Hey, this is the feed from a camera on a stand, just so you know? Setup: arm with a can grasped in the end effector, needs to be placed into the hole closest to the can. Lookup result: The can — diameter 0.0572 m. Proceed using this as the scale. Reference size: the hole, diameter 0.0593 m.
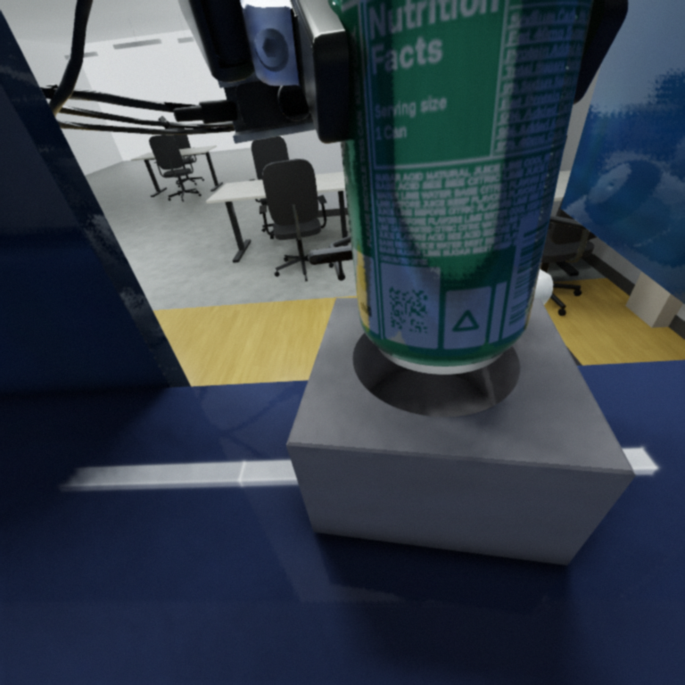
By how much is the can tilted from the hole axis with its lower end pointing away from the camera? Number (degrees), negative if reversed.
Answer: -4
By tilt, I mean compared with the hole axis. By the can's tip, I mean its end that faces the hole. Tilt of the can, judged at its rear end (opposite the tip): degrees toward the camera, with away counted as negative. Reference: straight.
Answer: -4°
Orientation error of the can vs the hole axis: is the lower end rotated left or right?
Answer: right
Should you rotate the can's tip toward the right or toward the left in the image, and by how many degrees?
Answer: Toward the left, 3°
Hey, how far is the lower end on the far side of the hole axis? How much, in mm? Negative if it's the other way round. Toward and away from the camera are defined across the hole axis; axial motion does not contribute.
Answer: +5
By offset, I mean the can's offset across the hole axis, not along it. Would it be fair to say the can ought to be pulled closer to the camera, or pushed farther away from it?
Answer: pulled
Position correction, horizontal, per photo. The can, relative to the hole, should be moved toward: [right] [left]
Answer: Left
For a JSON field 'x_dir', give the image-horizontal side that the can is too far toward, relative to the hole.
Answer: right
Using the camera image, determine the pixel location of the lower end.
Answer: x=438, y=335
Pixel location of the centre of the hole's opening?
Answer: x=432, y=354
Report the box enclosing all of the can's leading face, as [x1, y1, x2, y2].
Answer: [374, 305, 508, 376]
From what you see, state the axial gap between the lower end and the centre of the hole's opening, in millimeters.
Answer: 5
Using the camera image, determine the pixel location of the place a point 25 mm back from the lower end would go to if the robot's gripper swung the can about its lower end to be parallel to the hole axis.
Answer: x=444, y=274
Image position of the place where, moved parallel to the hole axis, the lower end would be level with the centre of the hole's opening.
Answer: x=437, y=346
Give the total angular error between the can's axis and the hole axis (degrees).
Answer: 5
